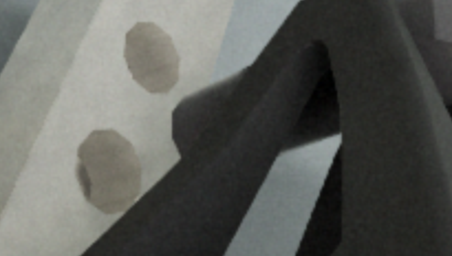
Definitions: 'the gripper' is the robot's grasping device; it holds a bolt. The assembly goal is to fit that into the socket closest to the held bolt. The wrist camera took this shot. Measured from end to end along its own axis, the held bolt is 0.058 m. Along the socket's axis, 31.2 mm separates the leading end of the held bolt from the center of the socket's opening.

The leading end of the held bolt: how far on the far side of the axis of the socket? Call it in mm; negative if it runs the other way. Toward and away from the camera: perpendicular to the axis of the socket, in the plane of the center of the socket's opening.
-4.7
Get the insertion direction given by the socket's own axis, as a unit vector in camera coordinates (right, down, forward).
[-0.74, 0.35, 0.58]
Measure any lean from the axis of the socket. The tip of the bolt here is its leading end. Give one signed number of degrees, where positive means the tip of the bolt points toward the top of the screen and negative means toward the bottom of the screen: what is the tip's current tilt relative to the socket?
-3
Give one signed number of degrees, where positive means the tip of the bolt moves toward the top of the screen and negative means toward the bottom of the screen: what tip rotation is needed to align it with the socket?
3
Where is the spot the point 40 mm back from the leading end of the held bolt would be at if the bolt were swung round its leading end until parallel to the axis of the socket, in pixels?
(390, 75)
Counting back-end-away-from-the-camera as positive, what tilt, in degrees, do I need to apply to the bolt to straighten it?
-3 degrees
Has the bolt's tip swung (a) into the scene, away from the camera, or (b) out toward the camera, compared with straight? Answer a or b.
b
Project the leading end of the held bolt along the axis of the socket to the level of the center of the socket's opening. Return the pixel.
(91, 173)
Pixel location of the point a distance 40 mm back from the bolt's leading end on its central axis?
(391, 59)
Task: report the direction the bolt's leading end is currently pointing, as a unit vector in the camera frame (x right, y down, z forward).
[-0.75, 0.40, 0.52]
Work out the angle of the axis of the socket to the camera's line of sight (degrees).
42°
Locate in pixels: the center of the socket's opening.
(109, 170)
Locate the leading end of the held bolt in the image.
(202, 137)
